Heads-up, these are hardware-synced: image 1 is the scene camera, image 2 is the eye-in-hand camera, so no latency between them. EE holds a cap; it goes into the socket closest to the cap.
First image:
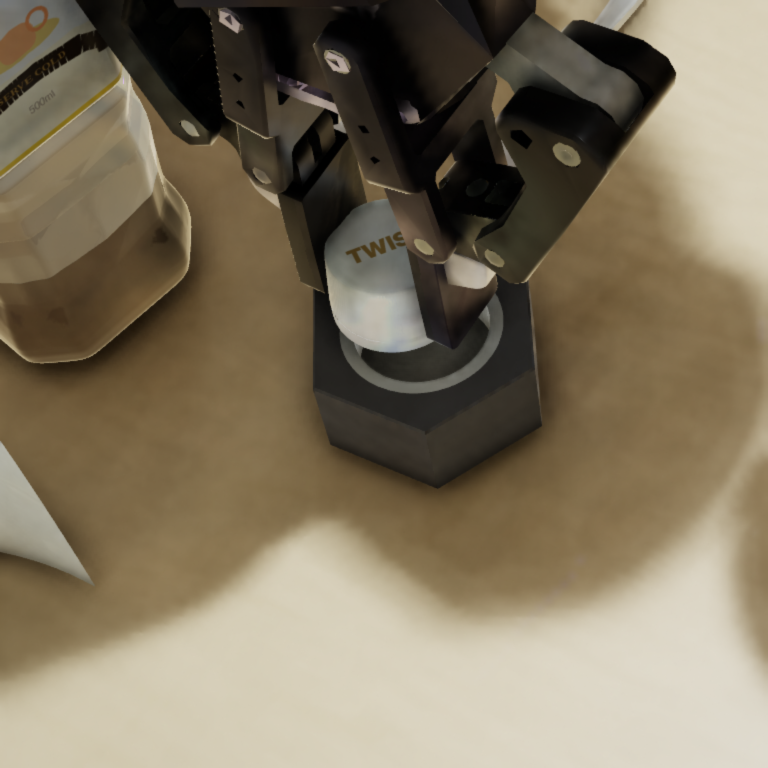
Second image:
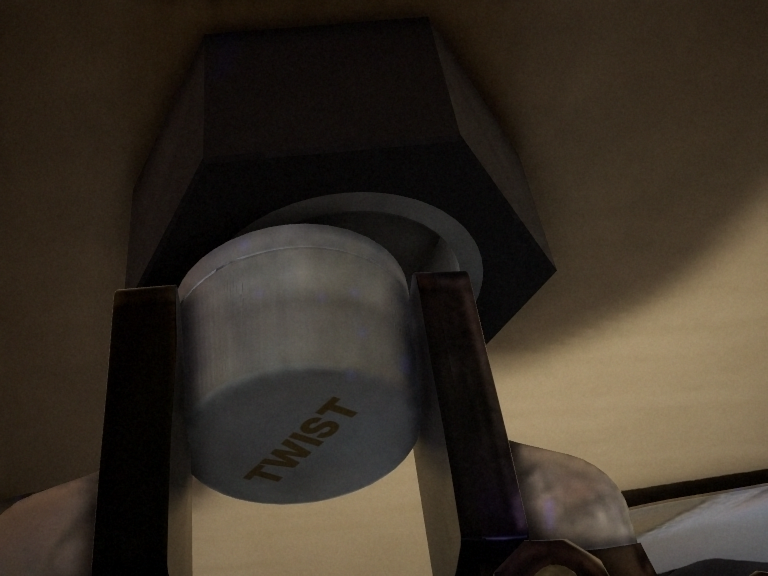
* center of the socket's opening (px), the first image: [421, 325]
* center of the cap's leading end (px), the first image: [397, 300]
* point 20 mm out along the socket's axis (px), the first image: [410, 277]
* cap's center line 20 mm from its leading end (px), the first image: [388, 248]
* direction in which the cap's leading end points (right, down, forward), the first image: [0.11, 0.56, 0.82]
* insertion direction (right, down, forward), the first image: [0.14, 0.54, 0.83]
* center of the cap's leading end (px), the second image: [291, 309]
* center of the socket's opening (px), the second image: [343, 295]
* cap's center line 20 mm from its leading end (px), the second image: [302, 431]
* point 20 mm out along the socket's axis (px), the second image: [358, 414]
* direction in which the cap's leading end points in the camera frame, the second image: [-0.13, -0.72, 0.68]
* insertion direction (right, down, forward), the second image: [-0.12, -0.75, 0.65]
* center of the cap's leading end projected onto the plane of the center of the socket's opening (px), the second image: [290, 289]
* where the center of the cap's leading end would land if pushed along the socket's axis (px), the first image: [399, 308]
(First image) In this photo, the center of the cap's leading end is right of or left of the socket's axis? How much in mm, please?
left, 4.2 mm
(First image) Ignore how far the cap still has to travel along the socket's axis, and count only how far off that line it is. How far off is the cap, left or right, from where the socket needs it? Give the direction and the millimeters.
4.2 mm left
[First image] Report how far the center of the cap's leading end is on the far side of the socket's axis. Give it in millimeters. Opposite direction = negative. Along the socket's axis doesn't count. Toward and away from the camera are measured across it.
6.4
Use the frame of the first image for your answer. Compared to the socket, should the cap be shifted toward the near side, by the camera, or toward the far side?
Toward the near side, 6.4 mm.
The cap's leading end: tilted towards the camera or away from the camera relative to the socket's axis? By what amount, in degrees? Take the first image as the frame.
towards, 1.2 deg
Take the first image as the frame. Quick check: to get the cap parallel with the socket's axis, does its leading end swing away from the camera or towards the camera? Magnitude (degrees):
away, 1.2 deg
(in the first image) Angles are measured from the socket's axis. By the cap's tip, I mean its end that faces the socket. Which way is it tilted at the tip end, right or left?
left
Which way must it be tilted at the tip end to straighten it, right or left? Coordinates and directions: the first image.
right
